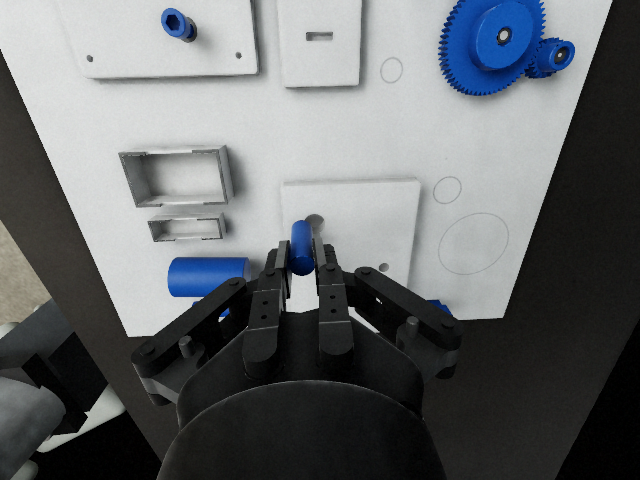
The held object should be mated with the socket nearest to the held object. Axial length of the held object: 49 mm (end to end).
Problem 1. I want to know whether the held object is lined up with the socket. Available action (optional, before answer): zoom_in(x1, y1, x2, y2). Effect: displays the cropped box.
zoom_in(240, 210, 340, 310)
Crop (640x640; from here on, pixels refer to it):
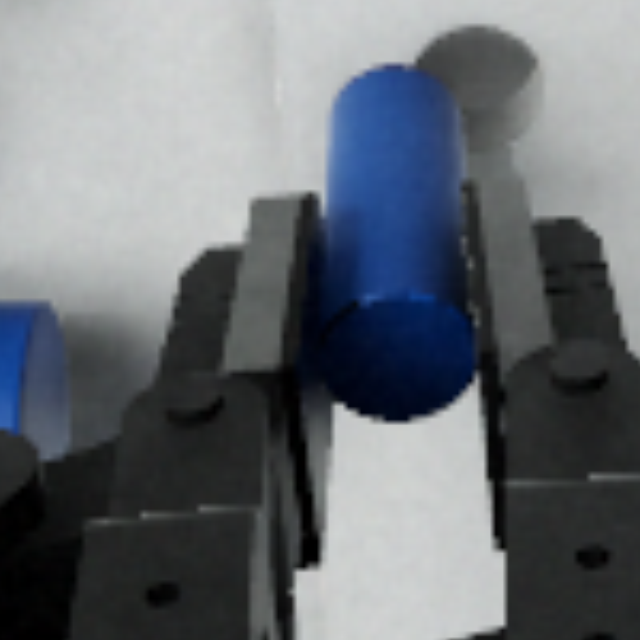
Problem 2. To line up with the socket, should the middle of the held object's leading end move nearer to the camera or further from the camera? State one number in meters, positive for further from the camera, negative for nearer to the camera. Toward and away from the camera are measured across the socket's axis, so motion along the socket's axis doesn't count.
-0.003
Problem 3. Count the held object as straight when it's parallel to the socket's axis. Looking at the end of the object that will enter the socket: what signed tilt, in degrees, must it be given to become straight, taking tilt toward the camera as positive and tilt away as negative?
-4.4°
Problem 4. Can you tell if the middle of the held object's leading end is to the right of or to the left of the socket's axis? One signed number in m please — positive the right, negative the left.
-0.010
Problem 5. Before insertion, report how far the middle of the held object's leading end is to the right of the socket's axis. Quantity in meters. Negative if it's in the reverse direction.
-0.010
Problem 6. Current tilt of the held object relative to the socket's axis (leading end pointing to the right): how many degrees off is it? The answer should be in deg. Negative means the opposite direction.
-0.9
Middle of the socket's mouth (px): [477, 90]
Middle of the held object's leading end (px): [395, 121]
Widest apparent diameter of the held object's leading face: 133 px
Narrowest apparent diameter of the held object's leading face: 116 px
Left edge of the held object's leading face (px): [328, 123]
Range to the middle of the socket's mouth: 22.6 cm
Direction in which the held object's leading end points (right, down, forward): [-0.06, -0.52, 0.85]
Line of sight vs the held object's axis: 29.0°
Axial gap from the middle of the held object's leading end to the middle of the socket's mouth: 0.003 m
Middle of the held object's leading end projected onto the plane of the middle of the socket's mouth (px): [395, 111]
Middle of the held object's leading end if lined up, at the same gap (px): [478, 100]
